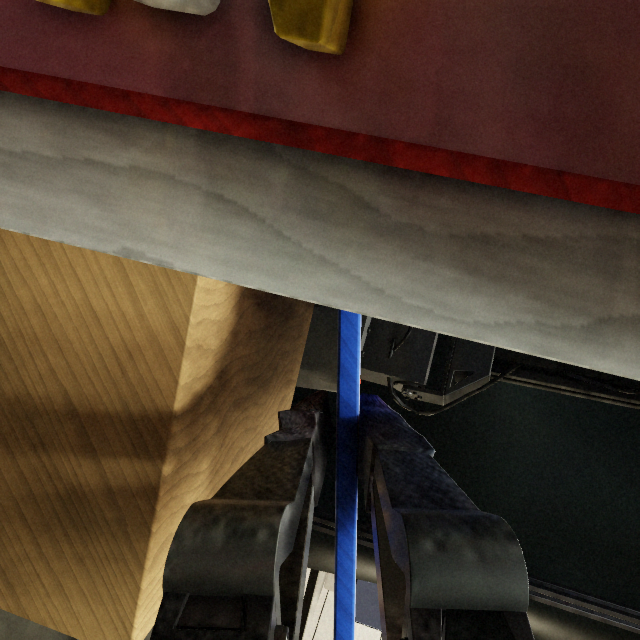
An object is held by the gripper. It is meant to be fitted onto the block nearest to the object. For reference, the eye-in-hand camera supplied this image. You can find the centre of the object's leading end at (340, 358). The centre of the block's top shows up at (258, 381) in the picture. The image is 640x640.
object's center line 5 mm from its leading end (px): (353, 358)
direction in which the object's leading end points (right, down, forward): [-1.00, -0.02, 0.04]
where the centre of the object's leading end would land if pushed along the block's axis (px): (271, 338)

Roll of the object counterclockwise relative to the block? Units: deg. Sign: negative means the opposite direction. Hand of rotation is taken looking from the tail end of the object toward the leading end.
-1.7

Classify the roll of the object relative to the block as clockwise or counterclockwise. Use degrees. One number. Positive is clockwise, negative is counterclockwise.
1.7

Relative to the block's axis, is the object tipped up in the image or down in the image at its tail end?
up

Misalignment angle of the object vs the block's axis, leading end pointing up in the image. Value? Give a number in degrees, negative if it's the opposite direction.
-15.1

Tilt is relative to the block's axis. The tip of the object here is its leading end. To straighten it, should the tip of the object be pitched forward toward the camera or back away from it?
The tip should be pitched back away from the camera.

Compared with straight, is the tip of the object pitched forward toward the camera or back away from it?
The tip is pitched forward toward the camera.

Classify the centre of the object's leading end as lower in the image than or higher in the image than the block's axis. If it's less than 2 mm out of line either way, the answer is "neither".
higher
